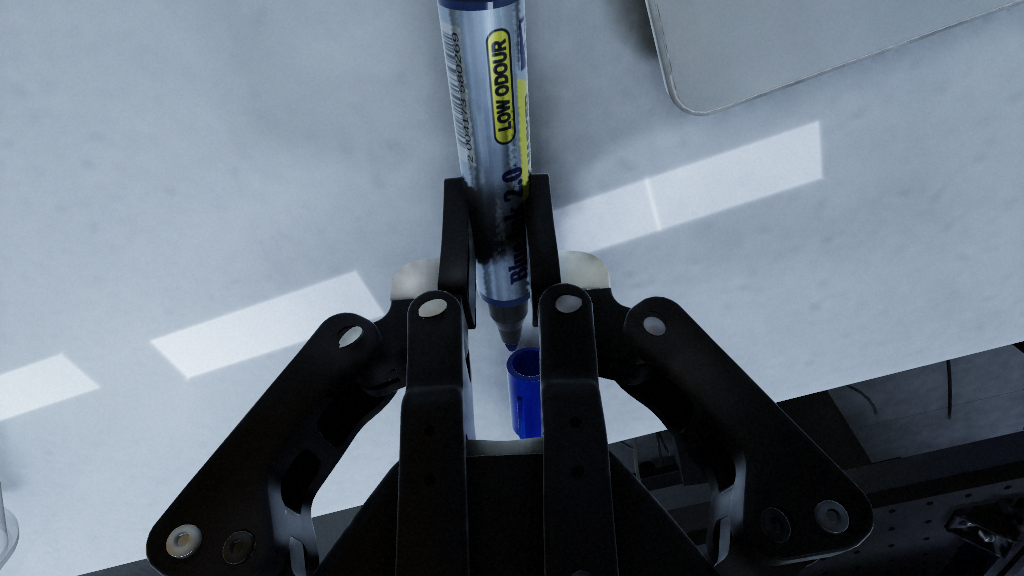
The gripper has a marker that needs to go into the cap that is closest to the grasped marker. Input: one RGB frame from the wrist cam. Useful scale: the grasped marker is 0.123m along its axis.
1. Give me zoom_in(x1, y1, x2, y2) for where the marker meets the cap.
zoom_in(450, 300, 580, 430)
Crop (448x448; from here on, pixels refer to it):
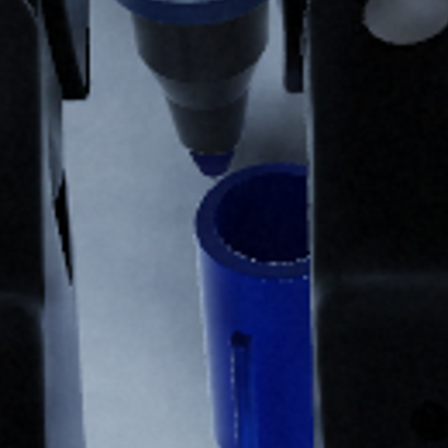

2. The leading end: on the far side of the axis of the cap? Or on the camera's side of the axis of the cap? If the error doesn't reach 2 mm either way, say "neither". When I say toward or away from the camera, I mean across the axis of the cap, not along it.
camera's side

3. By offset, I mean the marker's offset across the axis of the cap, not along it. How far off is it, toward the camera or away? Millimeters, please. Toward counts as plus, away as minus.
+3.0 mm

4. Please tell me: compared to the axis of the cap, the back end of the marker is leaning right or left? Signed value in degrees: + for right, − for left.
-1.0

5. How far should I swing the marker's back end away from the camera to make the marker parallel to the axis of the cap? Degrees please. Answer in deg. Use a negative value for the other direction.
7.7
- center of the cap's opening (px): (278, 217)
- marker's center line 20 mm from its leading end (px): (202, 39)
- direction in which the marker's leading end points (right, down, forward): [0.06, 0.72, 0.69]
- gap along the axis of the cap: 9.3 mm
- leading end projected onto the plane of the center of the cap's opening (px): (218, 240)
